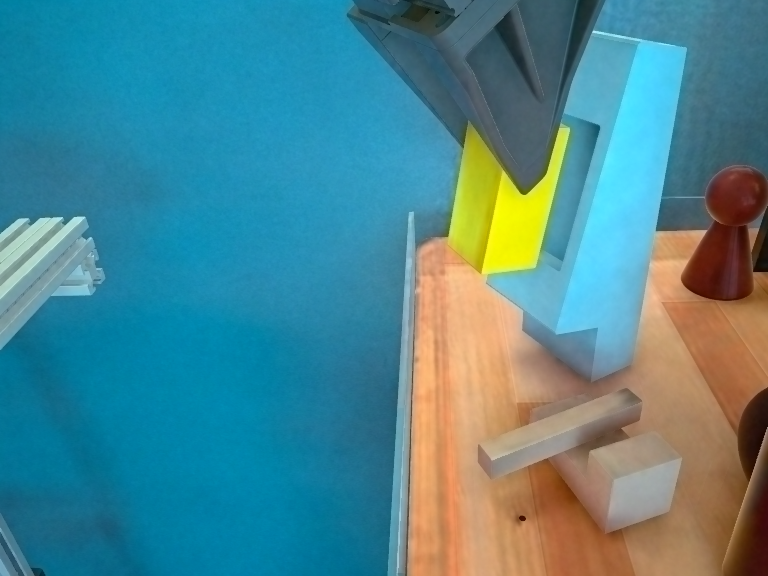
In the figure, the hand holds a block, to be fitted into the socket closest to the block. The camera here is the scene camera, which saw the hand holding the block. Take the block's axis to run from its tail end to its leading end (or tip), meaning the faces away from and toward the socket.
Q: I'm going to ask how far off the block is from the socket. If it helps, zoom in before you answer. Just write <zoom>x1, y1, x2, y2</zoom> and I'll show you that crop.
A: <zoom>418, 0, 768, 350</zoom>
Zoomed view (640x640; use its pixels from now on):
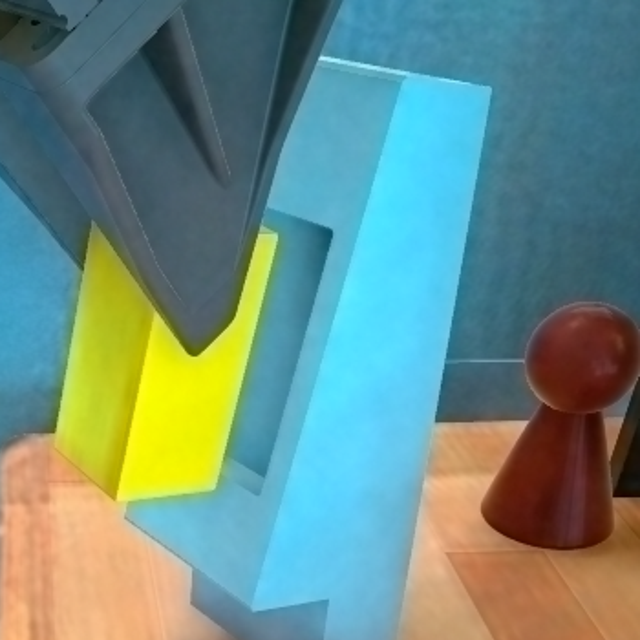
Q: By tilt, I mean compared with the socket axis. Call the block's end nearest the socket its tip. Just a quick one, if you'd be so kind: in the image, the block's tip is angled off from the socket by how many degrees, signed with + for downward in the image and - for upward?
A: -2°
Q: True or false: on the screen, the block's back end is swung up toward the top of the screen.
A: False
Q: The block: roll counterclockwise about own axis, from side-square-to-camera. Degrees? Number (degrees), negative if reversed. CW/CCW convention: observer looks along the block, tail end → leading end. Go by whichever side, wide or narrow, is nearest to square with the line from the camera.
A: -23
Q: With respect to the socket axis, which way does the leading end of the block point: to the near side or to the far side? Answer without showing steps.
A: near side
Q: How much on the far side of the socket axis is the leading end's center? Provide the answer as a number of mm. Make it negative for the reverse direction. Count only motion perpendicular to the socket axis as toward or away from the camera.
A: 0
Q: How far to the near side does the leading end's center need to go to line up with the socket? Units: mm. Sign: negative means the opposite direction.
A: 0
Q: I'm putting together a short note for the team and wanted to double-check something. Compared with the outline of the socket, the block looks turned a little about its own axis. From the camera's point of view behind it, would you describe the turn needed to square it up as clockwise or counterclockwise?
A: Counterclockwise
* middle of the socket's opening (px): (247, 347)
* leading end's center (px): (208, 345)
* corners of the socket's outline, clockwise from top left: (235, 196), (334, 229), (259, 497), (175, 446)
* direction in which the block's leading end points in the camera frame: [0.90, -0.11, 0.41]
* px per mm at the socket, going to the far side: 3.1
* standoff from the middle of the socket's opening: 12 mm
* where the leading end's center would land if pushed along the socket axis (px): (249, 344)
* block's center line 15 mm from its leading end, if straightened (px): (156, 347)
